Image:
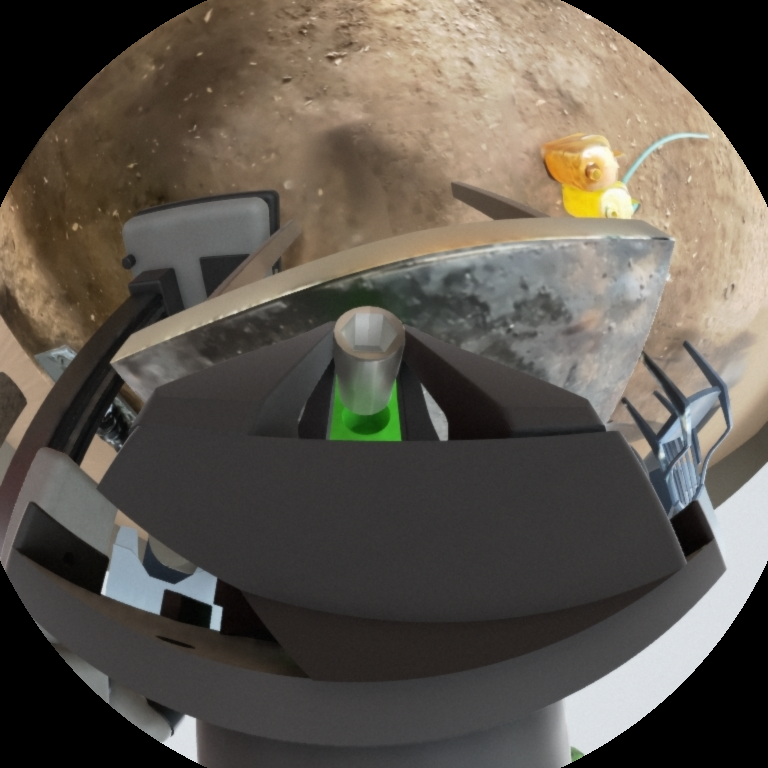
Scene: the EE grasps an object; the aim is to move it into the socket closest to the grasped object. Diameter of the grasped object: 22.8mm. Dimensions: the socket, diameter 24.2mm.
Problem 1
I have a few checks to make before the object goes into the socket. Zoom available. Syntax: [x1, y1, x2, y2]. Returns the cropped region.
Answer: [210, 260, 510, 560]
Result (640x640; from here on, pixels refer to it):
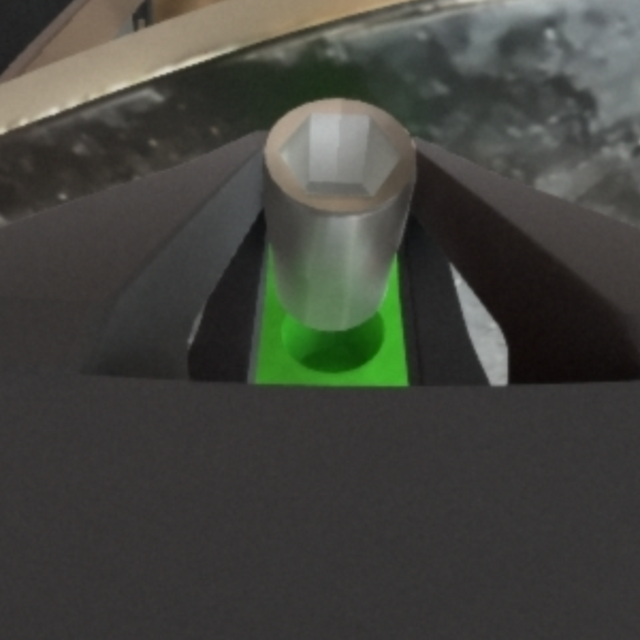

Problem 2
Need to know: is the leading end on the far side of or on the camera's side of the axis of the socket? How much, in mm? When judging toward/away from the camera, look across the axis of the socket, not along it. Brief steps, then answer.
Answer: Leading end at (330, 281), socket at (333, 330)
Gap along the axis ≈ 25.3 mm
Pushed straight in, it lands at (332, 358)
Its miss has a component of 28.1 px towards the camera
Scale that way ≈ 3.48 px/mm
Offset = 28.1 / 3.48 = 8.1 mm
Answer: Camera's side, 8.1 mm

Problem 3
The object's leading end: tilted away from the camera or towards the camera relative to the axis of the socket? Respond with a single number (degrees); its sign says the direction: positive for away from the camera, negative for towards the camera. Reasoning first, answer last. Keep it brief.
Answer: If it were straight, the object would be seen about 43° from end-on
It's seen about 29° from end-on
Its back end leans 43 - 29 = 14° towards the camera, so its leading end points away from the camera
Answer: 14

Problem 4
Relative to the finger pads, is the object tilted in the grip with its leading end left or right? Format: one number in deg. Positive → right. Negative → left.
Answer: 0

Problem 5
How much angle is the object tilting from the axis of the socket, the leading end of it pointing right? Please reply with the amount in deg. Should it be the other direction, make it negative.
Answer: -3

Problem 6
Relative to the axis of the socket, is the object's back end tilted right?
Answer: Yes
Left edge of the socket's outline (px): (280, 331)
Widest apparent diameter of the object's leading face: 113 px
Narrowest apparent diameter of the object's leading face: 99 px
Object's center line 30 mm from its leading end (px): (337, 185)
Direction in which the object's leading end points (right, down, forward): [-0.09, 0.51, 0.85]
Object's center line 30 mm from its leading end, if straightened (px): (327, 154)
